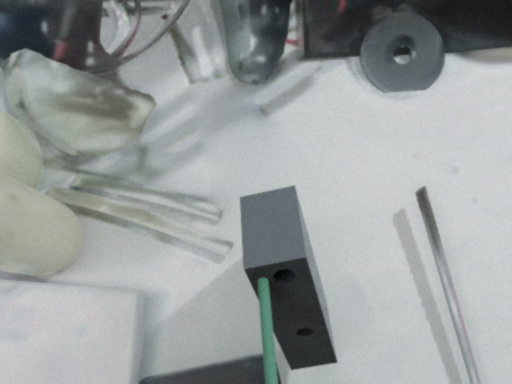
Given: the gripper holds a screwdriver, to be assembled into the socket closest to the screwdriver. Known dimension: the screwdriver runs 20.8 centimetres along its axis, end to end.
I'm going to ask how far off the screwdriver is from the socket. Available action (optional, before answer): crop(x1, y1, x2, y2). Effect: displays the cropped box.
crop(200, 250, 300, 350)
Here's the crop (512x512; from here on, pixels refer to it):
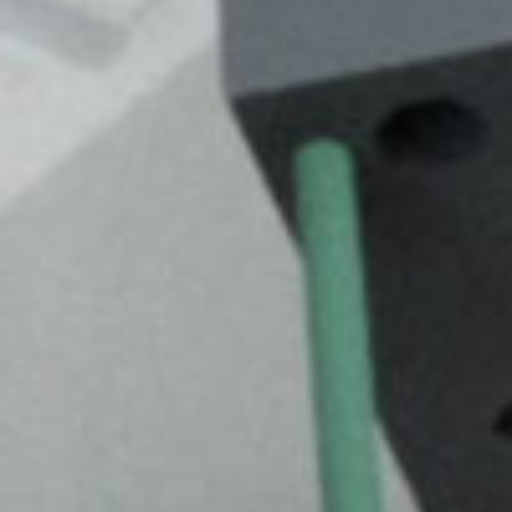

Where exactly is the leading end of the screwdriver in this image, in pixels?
(323, 157)

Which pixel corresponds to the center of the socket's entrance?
(432, 135)

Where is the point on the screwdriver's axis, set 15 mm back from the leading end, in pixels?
(337, 323)

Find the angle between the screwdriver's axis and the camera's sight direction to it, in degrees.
57

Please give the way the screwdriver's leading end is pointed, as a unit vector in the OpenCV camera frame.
[-0.06, -0.73, 0.68]

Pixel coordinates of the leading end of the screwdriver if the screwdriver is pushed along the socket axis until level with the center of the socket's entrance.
(323, 151)

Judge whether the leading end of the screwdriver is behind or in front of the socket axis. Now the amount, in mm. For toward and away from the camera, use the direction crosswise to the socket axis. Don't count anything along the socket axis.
0.7 mm behind

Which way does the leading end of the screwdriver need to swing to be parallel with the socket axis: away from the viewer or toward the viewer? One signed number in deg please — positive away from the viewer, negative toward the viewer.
1
